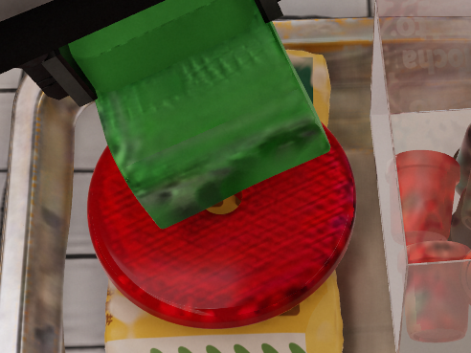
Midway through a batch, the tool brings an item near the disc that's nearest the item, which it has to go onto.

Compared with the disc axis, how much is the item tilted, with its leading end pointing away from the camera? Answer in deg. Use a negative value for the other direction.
-5
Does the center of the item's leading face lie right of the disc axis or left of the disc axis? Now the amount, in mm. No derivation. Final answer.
Right, 3.7 mm
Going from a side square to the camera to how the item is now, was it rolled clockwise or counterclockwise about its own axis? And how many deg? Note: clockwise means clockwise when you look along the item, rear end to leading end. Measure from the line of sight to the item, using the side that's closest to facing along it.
Clockwise, 6°
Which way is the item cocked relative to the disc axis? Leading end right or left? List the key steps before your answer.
Leading end at [220, 124]
50 mm back along its center line: [169, 37]
If it were straight, that would be at [209, 39]
The difference has a component of 39.3 px left
At about 3.17 px/mm, that's 39.3 / 3.17 = 12.4 mm
Its rear end leans asin(12.4 / 50) = 14° that way, so its leading end points right
Answer: Right
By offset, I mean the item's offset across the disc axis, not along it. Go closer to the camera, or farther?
Closer.
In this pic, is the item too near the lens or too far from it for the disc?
Too far
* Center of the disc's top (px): [219, 196]
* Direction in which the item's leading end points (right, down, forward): [0.21, 0.52, 0.83]
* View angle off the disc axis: 30°
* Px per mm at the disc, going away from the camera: 2.4
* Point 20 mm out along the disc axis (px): [215, 167]
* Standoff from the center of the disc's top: 27.6 mm
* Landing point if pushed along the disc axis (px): [226, 164]
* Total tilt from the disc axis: 15°
